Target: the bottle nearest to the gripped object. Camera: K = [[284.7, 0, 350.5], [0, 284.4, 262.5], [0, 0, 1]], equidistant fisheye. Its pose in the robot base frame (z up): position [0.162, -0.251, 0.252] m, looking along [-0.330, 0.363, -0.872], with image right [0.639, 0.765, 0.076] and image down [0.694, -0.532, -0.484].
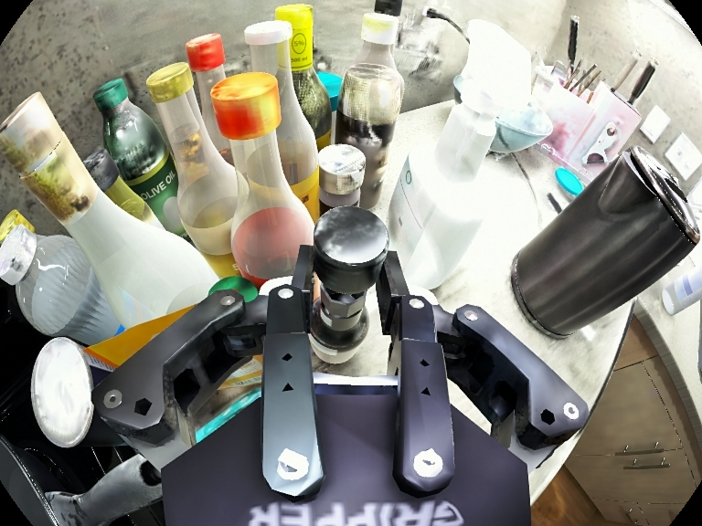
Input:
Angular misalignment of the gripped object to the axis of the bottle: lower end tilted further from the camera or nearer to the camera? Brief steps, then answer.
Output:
Lower end at (347, 263)
20 mm back along its center line: (350, 239)
If it were straight, that would be at (350, 241)
The difference has a component of 2.1 px further from the camera
At about 1.91 px/mm, that's 2.1 / 1.91 = 1.1 mm
Its back end leans asin(1.1 / 20) = 3° that way, so its lower end points nearer to the camera
Final answer: Nearer
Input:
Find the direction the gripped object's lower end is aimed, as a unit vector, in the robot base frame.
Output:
[0.04, -0.04, -1.00]
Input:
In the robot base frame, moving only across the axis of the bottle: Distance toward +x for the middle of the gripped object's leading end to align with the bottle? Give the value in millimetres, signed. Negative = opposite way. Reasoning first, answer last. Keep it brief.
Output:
Move to the right ≈ 0.1 mm, along [0.72, 0.69, 0.00]
Move further from the camera ≈ 1.0 mm, along [-0.69, 0.72, 0.00]
x: 0.1 × 0.72 + 1.0 × -0.69 = -0.6 mm
Final answer: -0.6
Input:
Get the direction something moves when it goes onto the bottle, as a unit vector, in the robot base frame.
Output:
[0.00, 0.00, -1.00]
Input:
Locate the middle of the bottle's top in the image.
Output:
(345, 282)
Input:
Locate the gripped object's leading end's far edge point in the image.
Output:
(351, 236)
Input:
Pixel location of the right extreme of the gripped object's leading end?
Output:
(381, 268)
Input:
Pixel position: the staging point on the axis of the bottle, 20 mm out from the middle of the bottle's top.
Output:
(347, 266)
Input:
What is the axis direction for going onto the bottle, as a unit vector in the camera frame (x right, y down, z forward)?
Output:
[-0.08, 0.48, 0.87]
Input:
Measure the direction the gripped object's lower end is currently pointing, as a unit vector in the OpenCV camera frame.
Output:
[-0.08, 0.53, 0.84]
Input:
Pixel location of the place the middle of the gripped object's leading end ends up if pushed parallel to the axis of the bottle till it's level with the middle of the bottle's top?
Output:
(344, 284)
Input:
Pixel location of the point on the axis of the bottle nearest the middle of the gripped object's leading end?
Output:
(348, 262)
